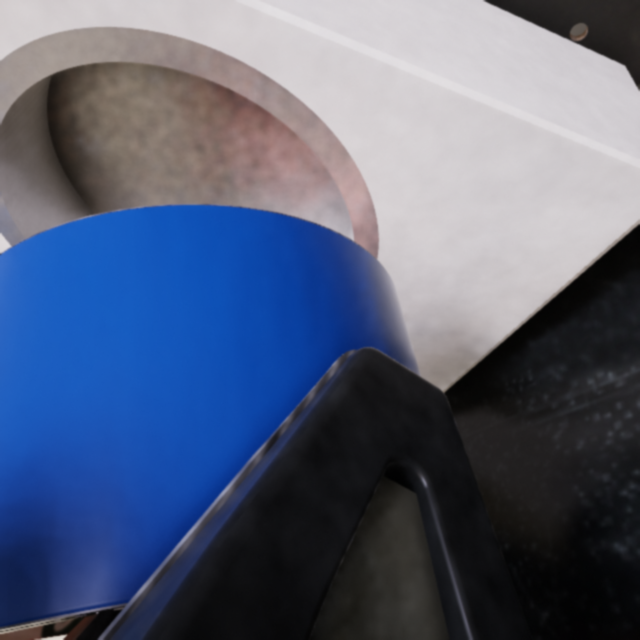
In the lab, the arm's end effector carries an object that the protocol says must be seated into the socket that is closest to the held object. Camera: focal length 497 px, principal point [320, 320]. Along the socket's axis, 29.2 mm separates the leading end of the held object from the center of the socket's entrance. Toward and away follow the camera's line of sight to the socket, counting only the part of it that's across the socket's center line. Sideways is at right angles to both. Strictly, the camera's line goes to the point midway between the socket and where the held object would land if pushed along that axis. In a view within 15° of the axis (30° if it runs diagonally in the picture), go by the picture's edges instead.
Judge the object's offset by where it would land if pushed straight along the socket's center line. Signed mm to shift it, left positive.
11.9 mm
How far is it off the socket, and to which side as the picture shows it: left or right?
11.9 mm to the right
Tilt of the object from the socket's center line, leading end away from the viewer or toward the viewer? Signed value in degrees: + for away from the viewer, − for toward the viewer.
-1
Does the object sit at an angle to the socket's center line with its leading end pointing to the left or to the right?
left
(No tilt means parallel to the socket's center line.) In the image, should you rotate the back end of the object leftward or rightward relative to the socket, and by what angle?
Leftward, 18°
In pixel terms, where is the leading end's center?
[201, 343]
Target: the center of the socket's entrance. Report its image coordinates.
[181, 239]
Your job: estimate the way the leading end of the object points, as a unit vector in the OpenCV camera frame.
[-0.16, -0.86, 0.49]
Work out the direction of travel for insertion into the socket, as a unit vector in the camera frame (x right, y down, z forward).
[0.11, -0.78, 0.61]
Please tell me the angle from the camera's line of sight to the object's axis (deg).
62°
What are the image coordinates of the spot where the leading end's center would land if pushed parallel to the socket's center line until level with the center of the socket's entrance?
[232, 246]
